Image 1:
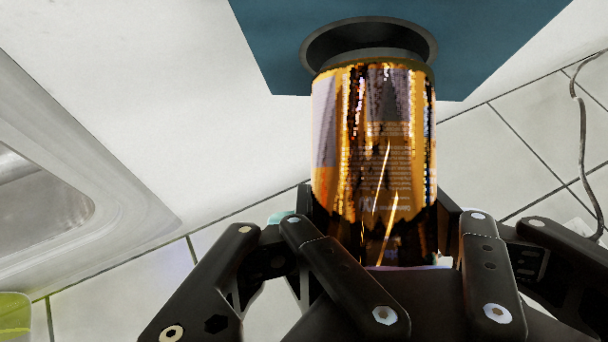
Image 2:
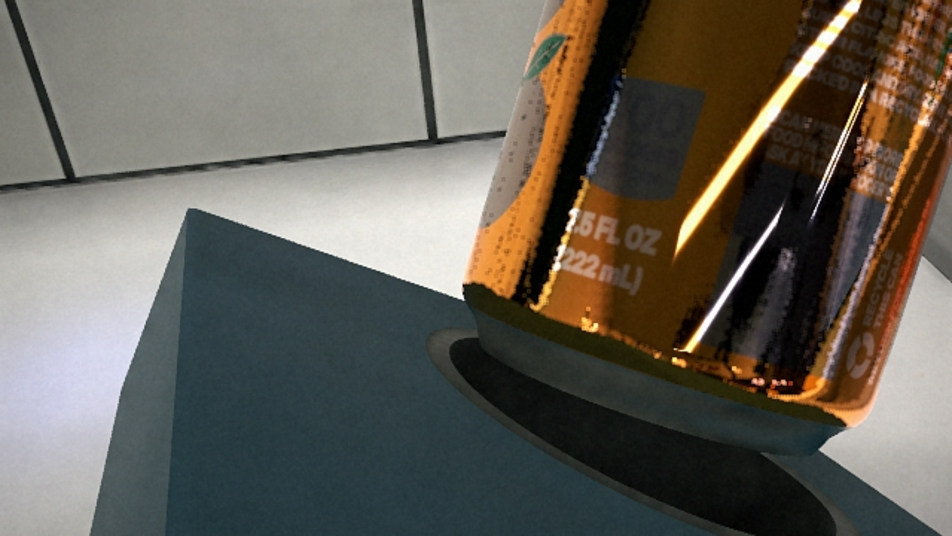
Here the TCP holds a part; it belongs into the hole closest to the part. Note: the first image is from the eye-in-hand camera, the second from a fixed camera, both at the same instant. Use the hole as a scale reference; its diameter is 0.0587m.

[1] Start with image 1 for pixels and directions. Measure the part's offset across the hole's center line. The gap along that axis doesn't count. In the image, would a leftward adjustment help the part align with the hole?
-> Yes

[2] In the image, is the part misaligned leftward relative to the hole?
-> No

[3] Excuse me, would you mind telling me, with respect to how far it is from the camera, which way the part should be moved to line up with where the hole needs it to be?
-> Farther from the camera

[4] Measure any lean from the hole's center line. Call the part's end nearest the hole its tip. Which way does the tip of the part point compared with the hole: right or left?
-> Left

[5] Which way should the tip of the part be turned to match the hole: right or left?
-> Right

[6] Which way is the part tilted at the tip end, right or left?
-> Left

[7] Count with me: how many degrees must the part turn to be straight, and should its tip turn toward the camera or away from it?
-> 8 degrees, away from the camera.

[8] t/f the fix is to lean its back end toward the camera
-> true

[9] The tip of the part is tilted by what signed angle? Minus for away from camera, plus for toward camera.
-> +8°
